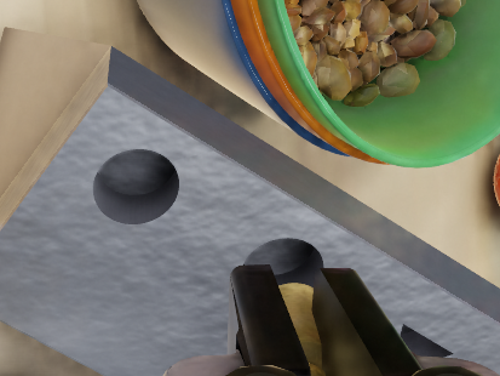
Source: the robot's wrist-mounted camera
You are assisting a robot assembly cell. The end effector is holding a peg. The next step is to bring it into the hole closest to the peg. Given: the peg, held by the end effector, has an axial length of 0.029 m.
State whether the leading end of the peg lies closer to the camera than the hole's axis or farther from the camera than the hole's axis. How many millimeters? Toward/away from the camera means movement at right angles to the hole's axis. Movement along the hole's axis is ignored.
9 mm closer
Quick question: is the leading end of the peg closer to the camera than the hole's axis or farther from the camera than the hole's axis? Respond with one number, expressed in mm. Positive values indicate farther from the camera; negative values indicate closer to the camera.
-9
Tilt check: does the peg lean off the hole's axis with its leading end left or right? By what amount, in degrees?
3 degrees right
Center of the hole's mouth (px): [282, 273]
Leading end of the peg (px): [288, 310]
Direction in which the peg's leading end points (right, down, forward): [0.07, -0.47, 0.88]
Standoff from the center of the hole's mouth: 22 mm
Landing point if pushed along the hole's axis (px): [276, 238]
